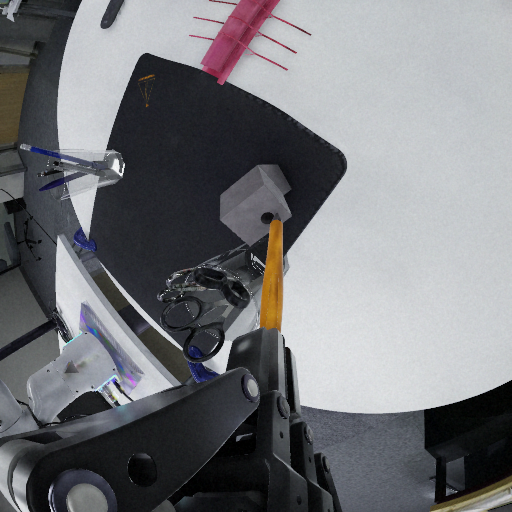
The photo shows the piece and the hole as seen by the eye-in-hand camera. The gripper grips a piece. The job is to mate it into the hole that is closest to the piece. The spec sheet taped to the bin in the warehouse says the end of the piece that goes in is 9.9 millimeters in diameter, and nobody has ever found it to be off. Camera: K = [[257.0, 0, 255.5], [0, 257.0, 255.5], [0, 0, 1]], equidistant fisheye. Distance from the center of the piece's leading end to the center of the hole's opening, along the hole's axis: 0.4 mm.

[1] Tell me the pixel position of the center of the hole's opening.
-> (267, 218)
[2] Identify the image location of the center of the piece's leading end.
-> (277, 213)
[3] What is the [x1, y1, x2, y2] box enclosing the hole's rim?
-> [260, 212, 274, 224]
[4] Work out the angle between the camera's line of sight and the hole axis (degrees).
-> 32.5 degrees
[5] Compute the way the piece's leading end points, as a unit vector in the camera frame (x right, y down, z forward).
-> [0.09, -0.61, 0.78]
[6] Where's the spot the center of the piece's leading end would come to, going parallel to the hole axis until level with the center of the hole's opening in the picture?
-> (276, 213)
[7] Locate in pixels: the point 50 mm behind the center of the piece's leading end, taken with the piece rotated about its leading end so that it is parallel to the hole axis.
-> (289, 251)
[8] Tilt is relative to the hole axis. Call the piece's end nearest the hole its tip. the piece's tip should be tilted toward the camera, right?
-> yes
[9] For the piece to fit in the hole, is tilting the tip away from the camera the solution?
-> No
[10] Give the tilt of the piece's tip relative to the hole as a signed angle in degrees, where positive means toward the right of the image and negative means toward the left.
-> +10.3°
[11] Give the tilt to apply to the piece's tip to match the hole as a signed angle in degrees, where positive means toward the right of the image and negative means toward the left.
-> -10.3°
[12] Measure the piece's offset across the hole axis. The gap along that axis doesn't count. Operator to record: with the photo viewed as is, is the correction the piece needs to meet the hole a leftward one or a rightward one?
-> Leftward
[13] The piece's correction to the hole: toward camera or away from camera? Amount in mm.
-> Away from camera, 2 mm.
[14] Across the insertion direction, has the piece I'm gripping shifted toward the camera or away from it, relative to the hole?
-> It has shifted toward the camera.
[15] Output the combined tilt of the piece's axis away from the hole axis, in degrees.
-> 11.4 degrees
